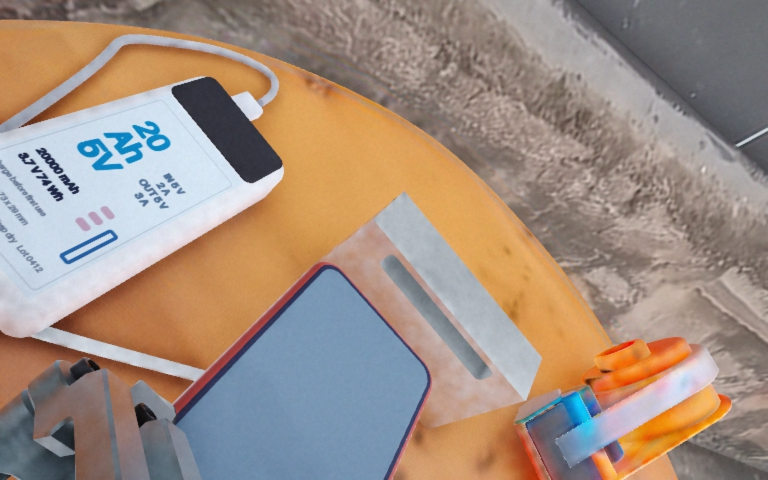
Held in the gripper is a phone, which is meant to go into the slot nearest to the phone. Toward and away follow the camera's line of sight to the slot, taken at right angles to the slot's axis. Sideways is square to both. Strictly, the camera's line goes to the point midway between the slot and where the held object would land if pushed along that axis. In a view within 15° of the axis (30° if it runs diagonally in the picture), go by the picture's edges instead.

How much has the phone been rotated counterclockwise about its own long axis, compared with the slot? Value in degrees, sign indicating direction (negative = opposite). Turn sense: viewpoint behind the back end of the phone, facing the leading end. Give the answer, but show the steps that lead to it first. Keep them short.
Across its leading end, its midline runs from (330, 266) to (424, 370)
Matched to the slot, that would run from (330, 266) to (424, 370)
So it's rolled about 0°
Answer: 0
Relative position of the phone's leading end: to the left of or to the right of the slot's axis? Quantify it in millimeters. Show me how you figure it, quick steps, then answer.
Leading end at (377, 319), slot at (436, 318)
Gap along the axis ≈ 23.8 mm
Pushed straight in, it lands at (400, 291)
Its miss has a component of 44.6 px left
Scale that way ≈ 2.03 px/mm
Offset = 44.6 / 2.03 = 22.0 mm
Answer: Left, 22.0 mm
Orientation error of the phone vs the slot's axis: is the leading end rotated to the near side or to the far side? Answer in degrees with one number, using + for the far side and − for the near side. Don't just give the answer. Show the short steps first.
Leading end at (377, 319)
50 mm back along its center line: (327, 393)
If it were straight, that would be at (316, 394)
The difference has a component of 6.9 px to the near side
At about 1.41 px/mm, that's 6.9 / 1.41 = 4.9 mm
Its back end leans asin(4.9 / 50) = 6° that way, so its leading end points to the far side
Answer: +6
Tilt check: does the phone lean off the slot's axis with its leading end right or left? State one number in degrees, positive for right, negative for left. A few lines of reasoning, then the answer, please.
Leading end at (377, 319)
50 mm back along its center line: (327, 393)
If it were straight, that would be at (316, 394)
The difference has a component of 9.0 px right
At about 2.59 px/mm, that's 9.0 / 2.59 = 3.5 mm
Its back end leans asin(3.5 / 50) = 4° that way, so its leading end points left
Answer: -4
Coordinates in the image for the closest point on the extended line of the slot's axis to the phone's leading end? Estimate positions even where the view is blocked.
(415, 349)
